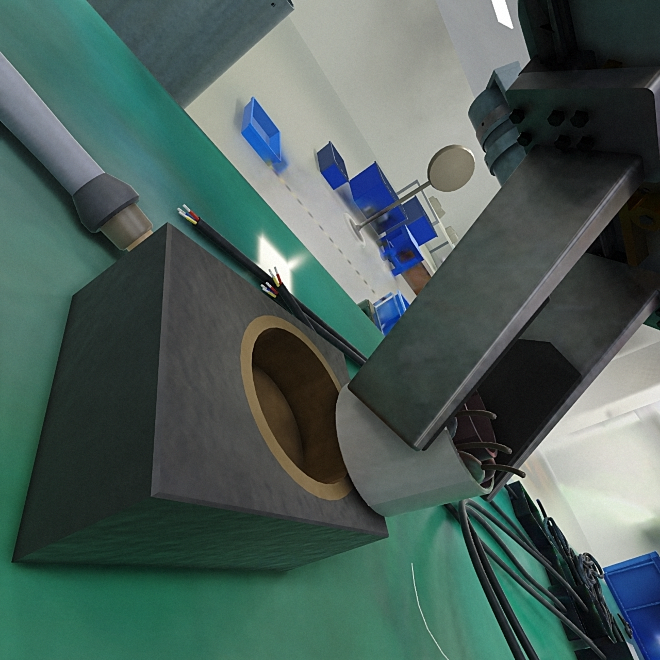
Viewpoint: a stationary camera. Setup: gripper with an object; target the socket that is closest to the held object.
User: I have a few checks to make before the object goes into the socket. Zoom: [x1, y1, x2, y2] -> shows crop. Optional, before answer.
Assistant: [240, 250, 650, 660]
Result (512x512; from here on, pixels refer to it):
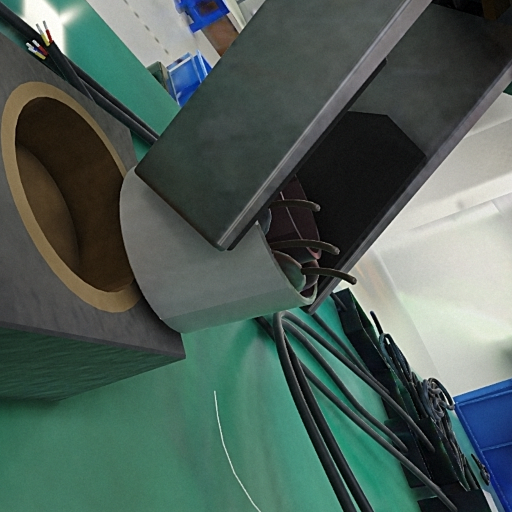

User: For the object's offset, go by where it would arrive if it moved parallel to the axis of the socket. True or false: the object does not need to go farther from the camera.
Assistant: True

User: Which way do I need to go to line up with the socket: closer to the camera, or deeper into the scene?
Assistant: Closer to the camera.

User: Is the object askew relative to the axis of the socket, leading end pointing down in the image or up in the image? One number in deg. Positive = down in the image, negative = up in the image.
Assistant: -4.0

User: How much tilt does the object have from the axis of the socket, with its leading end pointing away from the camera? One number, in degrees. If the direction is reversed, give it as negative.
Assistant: 3.8

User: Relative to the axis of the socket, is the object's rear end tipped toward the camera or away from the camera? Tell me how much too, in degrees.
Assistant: Toward, 3.8°

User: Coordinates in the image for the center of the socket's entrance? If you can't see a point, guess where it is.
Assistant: (84, 188)

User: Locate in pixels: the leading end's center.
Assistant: (165, 244)

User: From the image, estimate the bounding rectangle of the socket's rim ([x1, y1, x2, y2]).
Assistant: [15, 97, 140, 292]

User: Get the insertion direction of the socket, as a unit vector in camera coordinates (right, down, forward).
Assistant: [-0.82, 0.45, 0.34]

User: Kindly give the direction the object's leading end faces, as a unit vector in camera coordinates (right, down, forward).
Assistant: [-0.82, 0.39, 0.42]

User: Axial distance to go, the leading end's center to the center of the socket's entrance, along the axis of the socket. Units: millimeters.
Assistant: 3.7 mm

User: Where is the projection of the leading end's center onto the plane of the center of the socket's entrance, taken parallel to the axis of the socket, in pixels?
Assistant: (153, 249)
